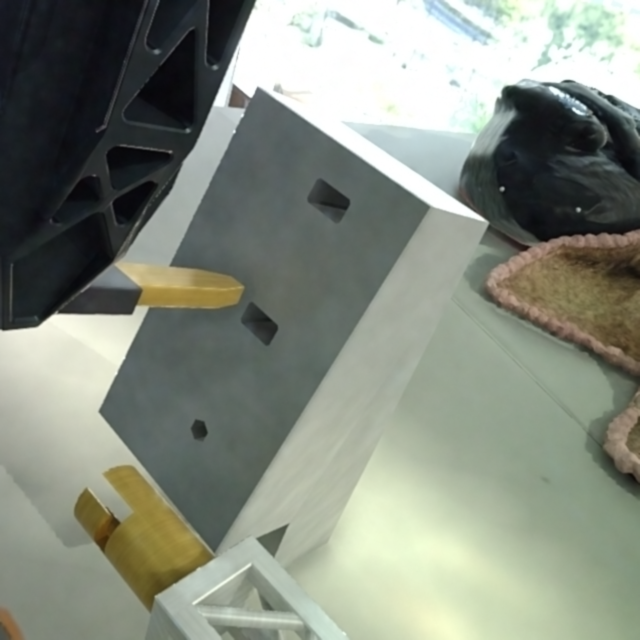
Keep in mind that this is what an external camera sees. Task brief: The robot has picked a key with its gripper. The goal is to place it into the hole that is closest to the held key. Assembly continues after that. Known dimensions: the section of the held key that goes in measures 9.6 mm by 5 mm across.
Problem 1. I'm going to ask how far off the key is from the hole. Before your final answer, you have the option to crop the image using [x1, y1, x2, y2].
[80, 180, 300, 400]
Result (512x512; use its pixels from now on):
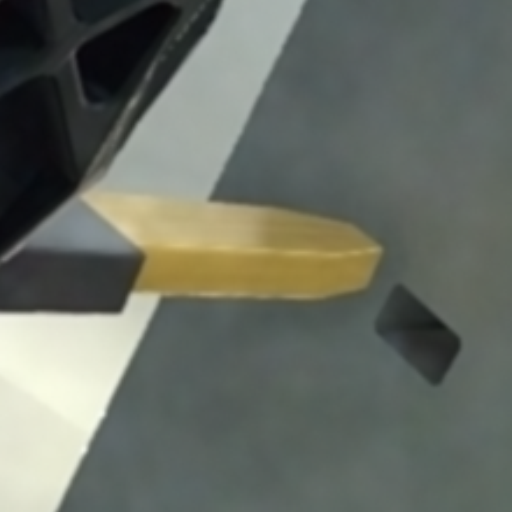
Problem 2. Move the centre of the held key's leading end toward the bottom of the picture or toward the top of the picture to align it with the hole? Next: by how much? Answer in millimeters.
down, 7.9 mm
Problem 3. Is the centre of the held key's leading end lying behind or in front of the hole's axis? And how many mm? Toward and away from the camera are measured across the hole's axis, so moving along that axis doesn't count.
behind, 2.3 mm
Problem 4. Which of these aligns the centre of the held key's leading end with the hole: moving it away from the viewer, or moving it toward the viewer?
toward
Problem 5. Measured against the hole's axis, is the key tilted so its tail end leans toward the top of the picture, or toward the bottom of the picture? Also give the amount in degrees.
up, 1.2°
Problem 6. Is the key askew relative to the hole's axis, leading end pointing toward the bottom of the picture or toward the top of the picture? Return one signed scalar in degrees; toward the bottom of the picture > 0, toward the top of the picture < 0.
+1.2
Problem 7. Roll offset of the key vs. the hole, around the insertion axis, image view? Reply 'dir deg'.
ccw 4.5
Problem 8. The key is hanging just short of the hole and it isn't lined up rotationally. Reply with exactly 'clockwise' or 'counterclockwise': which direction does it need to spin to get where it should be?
clockwise
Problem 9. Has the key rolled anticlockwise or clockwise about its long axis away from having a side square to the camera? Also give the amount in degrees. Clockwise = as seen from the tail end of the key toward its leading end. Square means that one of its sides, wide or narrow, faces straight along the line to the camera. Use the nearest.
clockwise, 27.7°
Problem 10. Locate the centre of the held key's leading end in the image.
(359, 257)
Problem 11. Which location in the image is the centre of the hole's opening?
(417, 334)
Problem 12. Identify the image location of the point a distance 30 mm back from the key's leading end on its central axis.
(128, 243)
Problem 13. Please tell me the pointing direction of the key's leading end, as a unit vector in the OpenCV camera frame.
[0.54, 0.00, 0.84]
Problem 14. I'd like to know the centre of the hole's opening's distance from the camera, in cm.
16.3 cm
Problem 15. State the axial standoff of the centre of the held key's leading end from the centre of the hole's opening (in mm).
6.3 mm
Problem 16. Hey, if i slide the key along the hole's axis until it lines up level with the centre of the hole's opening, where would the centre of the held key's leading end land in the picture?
(399, 258)
